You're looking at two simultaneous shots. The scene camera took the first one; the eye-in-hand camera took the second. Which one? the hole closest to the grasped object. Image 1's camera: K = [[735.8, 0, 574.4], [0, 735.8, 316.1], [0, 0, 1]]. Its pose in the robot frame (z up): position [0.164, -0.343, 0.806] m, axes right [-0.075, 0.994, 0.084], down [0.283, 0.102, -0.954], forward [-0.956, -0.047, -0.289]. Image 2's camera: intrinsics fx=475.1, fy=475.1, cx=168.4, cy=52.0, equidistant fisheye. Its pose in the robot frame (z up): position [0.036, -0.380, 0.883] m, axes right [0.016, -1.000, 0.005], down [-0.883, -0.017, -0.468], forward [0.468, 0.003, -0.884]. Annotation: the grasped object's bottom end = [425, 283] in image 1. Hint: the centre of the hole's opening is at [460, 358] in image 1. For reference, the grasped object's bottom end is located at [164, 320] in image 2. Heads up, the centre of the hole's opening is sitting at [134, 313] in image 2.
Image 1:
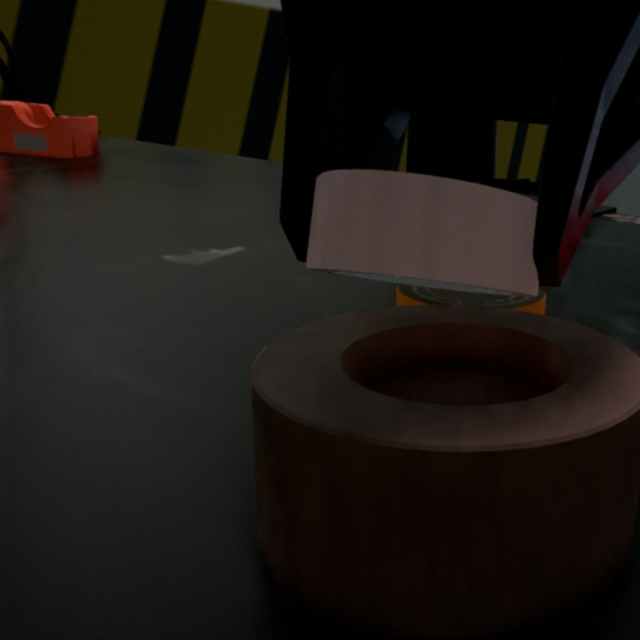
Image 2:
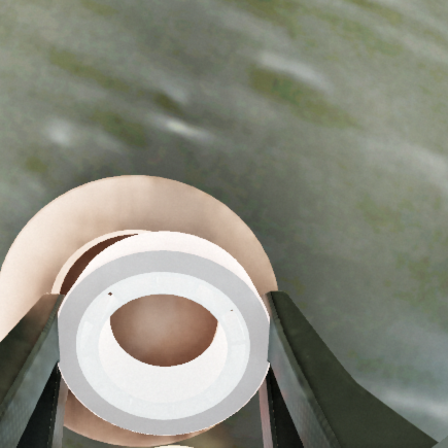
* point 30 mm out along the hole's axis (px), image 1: [466, 208]
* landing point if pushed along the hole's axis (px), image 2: [164, 316]
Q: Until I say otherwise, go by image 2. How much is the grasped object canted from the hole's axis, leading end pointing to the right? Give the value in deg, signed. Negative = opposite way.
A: 1
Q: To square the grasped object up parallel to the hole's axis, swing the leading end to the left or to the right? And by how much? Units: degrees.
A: 1° left
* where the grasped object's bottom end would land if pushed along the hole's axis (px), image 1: [423, 353]
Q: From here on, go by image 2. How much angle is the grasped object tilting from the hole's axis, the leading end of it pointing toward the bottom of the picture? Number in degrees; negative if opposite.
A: -18
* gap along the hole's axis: 14.4 mm
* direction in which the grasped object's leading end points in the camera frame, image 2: [0.01, 0.18, 0.98]
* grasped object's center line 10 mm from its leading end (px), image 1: [431, 232]
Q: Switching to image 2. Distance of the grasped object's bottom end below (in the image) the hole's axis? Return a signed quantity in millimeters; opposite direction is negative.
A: 0.7
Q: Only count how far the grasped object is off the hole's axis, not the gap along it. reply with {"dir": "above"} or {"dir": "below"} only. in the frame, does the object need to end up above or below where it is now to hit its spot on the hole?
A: {"dir": "above"}
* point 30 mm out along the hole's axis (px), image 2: [125, 322]
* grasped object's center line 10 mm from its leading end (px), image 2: [163, 337]
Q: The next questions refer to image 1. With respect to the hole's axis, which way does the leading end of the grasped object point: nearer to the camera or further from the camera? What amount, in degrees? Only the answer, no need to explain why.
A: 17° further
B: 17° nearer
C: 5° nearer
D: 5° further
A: B
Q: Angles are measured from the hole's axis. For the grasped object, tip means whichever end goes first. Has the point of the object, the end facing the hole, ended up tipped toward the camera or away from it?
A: Toward the camera
